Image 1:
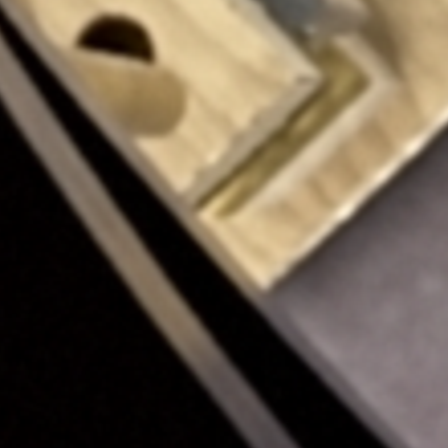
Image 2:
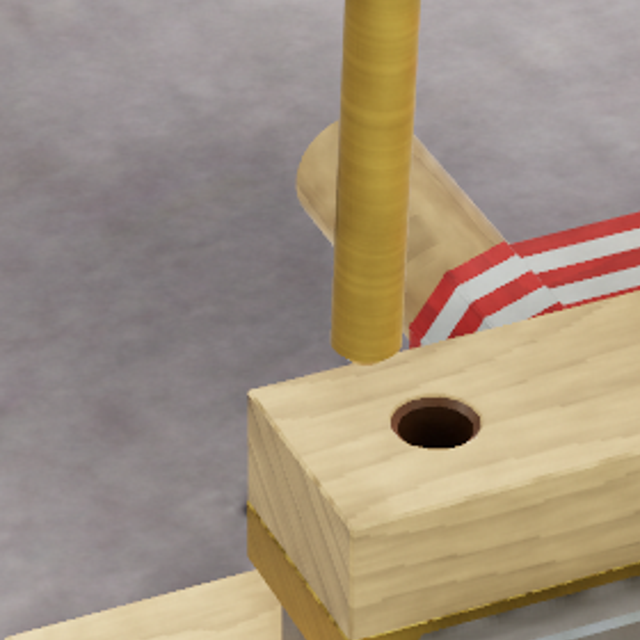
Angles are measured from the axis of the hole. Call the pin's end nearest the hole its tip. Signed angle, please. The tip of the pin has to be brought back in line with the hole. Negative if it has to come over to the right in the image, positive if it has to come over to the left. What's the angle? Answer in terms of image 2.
-2°
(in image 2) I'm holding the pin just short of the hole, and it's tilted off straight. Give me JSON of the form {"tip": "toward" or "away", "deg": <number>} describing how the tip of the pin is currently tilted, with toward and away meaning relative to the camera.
{"tip": "away", "deg": 2}
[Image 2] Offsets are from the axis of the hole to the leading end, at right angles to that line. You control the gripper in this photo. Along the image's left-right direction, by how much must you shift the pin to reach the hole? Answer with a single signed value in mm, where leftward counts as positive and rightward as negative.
-6.1 mm
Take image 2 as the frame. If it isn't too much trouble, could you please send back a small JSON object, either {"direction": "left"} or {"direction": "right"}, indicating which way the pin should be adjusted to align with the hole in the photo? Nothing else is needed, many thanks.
{"direction": "right"}
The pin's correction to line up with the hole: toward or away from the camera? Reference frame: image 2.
Away
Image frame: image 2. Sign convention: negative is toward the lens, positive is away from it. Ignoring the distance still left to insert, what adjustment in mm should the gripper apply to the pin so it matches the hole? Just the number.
5.6
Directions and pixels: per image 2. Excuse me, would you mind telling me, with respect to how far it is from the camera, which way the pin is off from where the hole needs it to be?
Too near the camera
